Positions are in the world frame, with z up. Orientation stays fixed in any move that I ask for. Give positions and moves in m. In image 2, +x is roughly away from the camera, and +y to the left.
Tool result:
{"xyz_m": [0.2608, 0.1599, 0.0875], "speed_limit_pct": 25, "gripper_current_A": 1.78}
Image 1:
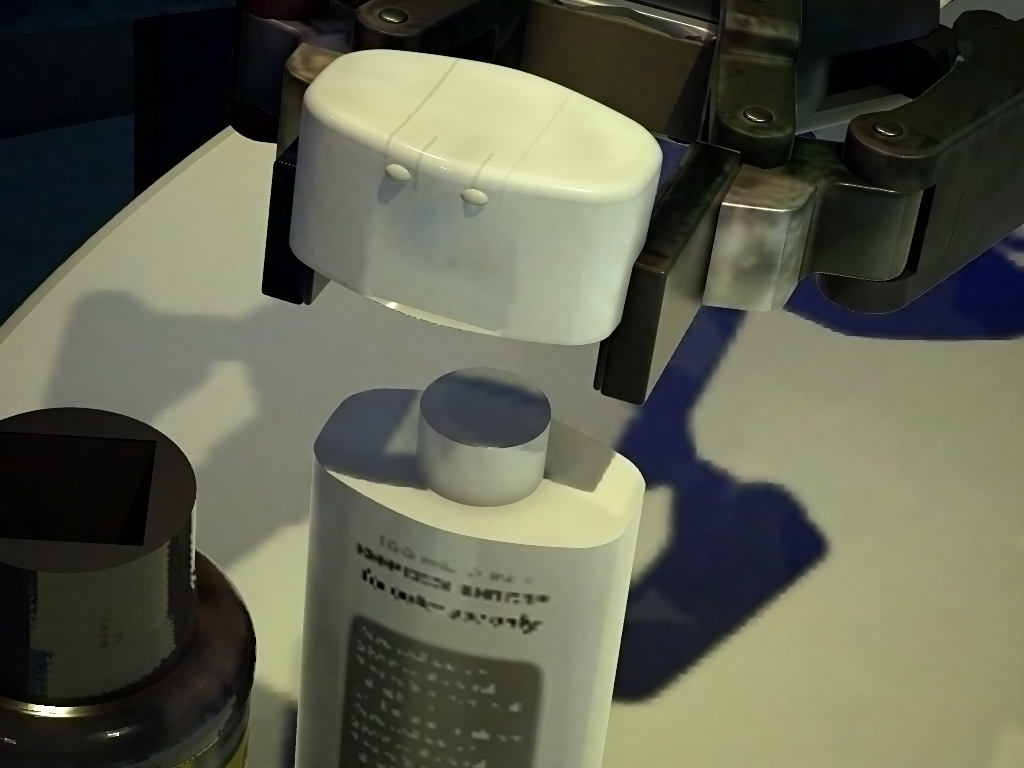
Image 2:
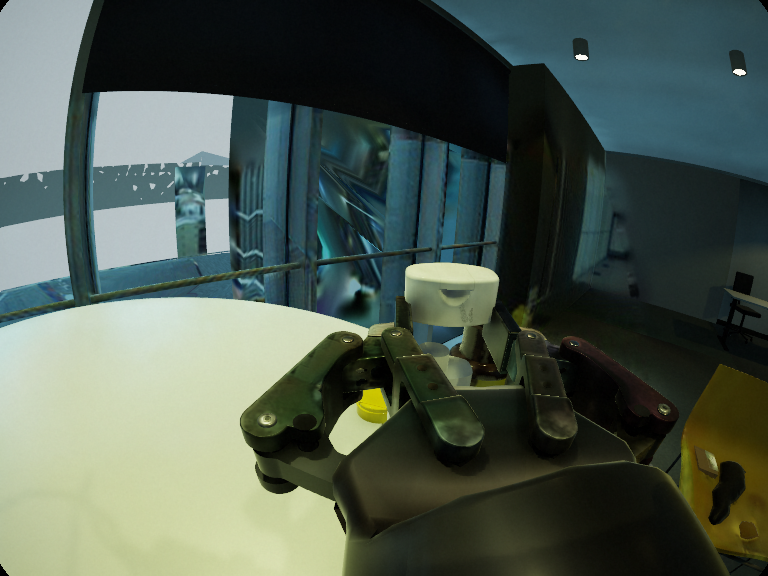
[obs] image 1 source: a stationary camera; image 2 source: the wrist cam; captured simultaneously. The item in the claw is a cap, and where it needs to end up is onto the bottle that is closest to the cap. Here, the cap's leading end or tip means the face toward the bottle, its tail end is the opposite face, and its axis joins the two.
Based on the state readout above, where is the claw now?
[0.2608, 0.1599, 0.0875]
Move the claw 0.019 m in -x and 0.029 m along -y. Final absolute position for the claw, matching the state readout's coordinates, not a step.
[0.2418, 0.1309, 0.0875]
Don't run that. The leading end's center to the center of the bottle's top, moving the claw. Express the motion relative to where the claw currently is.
[0.0007, 0.0057, -0.0211]
